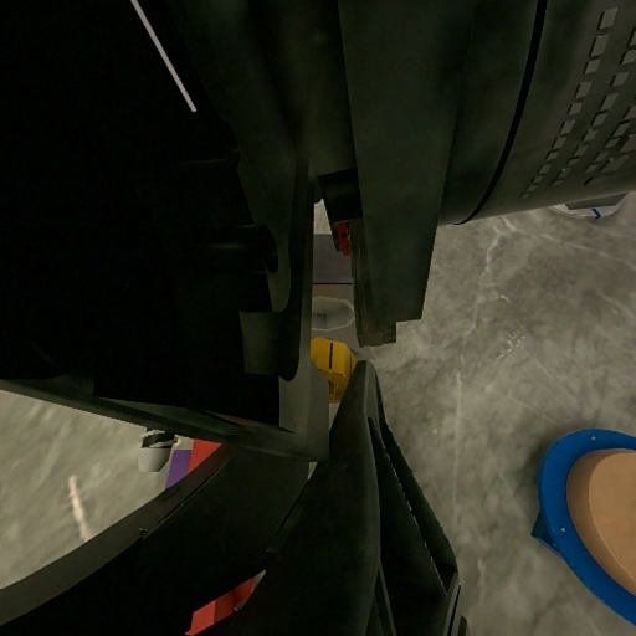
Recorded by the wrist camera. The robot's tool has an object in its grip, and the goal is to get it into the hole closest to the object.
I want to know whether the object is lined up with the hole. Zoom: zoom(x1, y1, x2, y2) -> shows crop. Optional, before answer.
zoom(260, 280, 390, 410)
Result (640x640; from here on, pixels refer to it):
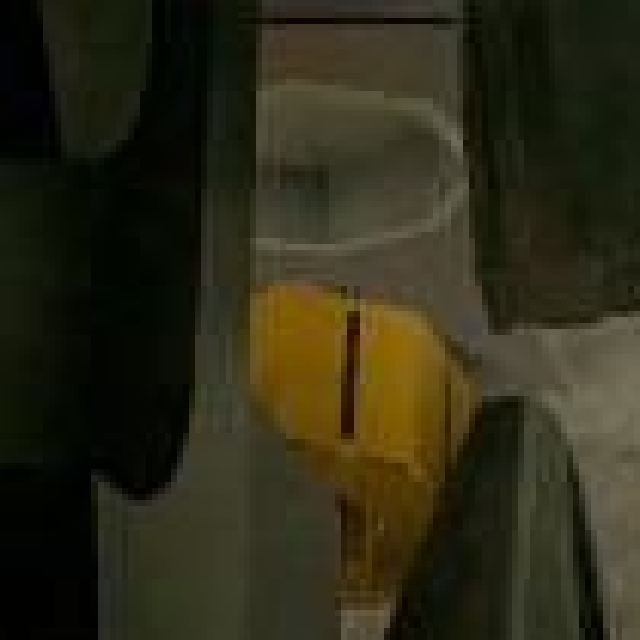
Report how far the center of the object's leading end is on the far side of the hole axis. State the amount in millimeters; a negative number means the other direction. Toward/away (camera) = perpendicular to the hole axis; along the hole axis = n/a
-0.1
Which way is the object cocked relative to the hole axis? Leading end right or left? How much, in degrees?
5 deg right
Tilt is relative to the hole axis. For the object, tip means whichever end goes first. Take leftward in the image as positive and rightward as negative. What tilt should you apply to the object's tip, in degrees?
5°
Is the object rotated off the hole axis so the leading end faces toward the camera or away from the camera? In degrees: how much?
15 deg away
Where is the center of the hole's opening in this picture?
(312, 177)
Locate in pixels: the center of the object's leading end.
(311, 381)
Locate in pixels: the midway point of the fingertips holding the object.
(306, 430)
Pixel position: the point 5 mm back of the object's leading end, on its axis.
(307, 422)
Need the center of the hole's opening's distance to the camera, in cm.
14.1 cm
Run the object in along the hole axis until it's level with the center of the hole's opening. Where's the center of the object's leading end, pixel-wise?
(311, 176)
